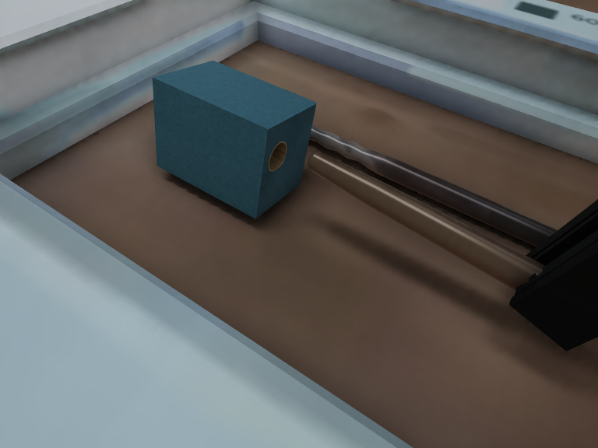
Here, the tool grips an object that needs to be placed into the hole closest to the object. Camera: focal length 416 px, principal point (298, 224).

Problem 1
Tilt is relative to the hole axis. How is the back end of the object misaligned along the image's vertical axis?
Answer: Tilted down
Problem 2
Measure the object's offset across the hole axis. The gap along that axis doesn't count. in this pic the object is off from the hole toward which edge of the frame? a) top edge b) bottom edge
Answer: a
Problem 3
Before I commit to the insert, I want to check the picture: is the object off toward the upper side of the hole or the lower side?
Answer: It's off toward the upper side in the picture.
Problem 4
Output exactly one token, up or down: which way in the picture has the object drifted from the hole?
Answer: up
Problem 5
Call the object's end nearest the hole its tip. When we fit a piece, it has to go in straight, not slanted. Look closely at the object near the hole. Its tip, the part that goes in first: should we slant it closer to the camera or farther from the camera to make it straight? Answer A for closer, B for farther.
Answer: B
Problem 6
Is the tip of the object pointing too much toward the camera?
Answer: Yes
